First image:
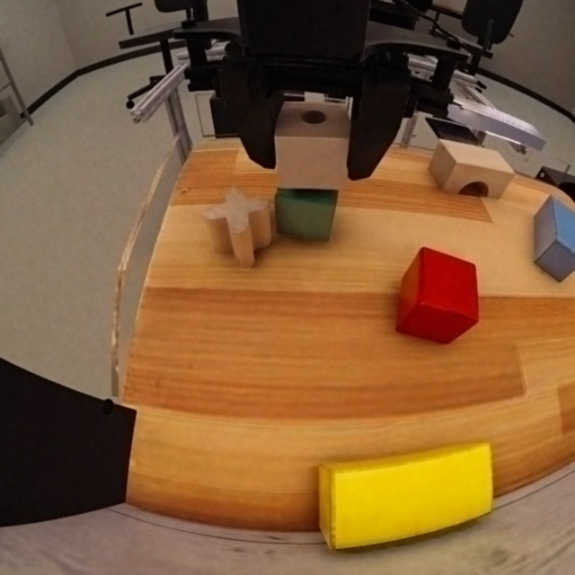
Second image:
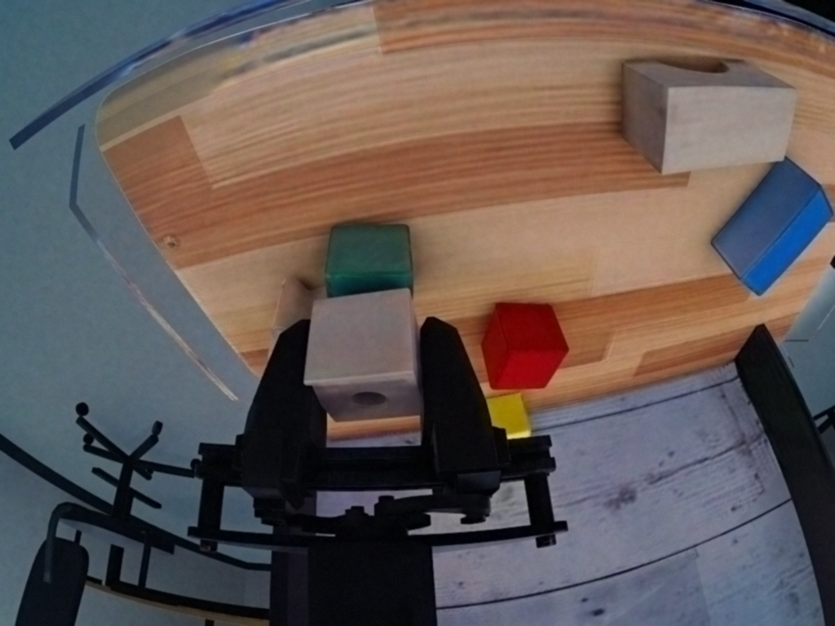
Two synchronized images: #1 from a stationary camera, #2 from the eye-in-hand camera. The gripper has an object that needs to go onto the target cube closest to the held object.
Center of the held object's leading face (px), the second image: (370, 320)
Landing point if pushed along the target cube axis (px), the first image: (310, 179)
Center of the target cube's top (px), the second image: (370, 306)
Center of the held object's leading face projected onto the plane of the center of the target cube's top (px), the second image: (370, 305)
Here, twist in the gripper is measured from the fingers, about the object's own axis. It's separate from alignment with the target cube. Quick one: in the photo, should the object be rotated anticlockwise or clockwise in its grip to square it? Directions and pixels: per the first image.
It should be rotated clockwise in its grip.
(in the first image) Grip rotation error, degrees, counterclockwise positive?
+8.5°
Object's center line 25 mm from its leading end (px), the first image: (313, 125)
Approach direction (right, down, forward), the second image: [-0.07, -0.73, 0.68]
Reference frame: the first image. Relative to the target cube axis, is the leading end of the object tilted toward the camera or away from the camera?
Away
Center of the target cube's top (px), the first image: (310, 180)
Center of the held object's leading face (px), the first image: (311, 168)
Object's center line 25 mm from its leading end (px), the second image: (369, 389)
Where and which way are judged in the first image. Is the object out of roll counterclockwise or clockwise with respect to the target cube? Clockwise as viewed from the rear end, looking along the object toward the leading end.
Counterclockwise
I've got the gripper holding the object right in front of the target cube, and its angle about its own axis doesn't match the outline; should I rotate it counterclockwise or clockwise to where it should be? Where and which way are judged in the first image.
Rotate it 10.2° clockwise.
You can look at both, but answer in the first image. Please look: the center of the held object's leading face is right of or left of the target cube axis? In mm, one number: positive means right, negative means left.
0.2
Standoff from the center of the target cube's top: 7.1 mm
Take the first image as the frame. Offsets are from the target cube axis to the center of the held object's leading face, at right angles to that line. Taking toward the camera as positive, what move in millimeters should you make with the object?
0.8 mm
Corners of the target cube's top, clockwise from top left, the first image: (288, 160), (341, 168), (335, 205), (274, 194)
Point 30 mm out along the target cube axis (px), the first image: (314, 127)
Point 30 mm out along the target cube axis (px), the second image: (369, 380)
